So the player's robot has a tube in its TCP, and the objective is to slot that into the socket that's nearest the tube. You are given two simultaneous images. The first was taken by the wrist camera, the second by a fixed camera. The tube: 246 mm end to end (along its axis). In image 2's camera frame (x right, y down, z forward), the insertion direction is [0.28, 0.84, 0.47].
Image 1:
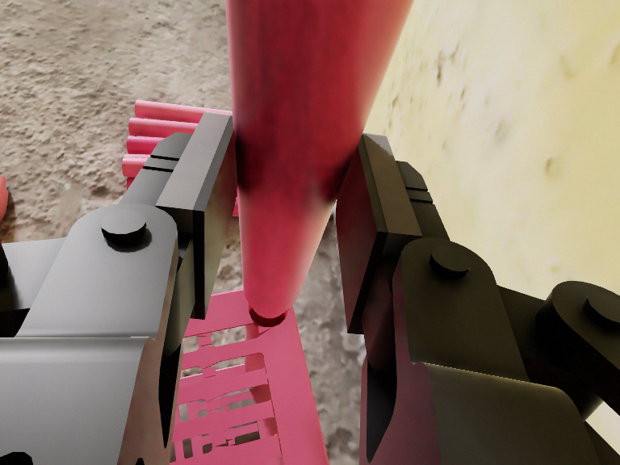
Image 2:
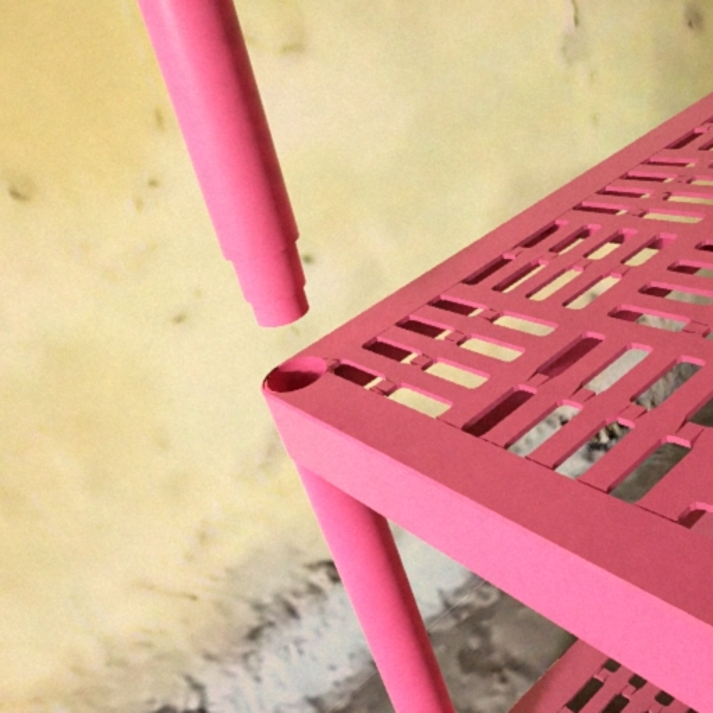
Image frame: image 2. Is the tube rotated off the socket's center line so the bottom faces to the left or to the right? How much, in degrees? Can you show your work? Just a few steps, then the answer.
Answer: Bottom at [282, 314]
50 mm back along its center line: [236, 165]
If it were straight, that would be at [227, 168]
The difference has a component of 9.1 px to the right
At about 3.39 px/mm, that's 9.1 / 3.39 = 2.7 mm
Its upper end leans asin(2.7 / 50) = 3° that way, so its bottom points to the left
=> 3° left

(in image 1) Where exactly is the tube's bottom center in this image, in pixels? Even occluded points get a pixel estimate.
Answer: [269, 300]

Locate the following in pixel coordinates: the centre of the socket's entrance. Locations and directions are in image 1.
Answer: [268, 307]

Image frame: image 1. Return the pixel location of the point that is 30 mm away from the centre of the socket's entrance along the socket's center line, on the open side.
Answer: [271, 290]

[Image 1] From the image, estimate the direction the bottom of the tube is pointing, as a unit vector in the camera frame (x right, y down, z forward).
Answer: [-0.12, 0.39, 0.91]

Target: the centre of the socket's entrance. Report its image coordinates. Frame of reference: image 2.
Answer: [296, 374]

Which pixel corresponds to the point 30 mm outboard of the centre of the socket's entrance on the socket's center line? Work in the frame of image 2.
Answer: [267, 297]

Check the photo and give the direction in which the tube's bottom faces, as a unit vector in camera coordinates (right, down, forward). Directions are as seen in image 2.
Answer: [0.23, 0.85, 0.47]

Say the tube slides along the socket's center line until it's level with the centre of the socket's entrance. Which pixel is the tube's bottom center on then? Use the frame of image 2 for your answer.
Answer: [304, 371]

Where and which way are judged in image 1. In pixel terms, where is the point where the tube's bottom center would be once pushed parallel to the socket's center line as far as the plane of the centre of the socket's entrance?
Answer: [267, 312]
